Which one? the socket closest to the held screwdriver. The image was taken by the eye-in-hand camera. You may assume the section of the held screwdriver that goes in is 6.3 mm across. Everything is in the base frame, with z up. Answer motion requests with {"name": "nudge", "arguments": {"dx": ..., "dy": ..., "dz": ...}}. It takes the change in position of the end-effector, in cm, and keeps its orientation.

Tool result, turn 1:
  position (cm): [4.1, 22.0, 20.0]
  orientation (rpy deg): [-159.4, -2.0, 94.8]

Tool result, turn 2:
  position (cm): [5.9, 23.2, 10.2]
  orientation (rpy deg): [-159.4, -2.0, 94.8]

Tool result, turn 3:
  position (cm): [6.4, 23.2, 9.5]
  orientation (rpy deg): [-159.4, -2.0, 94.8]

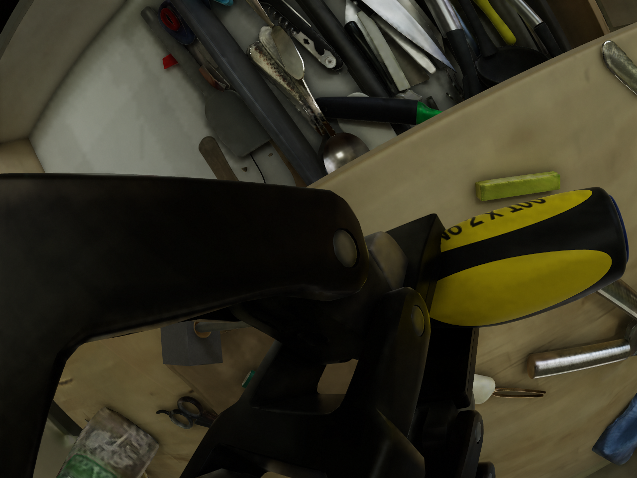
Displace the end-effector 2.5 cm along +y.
{"name": "nudge", "arguments": {"dx": 0.0, "dy": 2.5, "dz": 0.0}}
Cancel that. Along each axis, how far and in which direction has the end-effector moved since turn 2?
[0.5, 0.0, -0.7]
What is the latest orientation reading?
[-159.4, -2.0, 94.8]
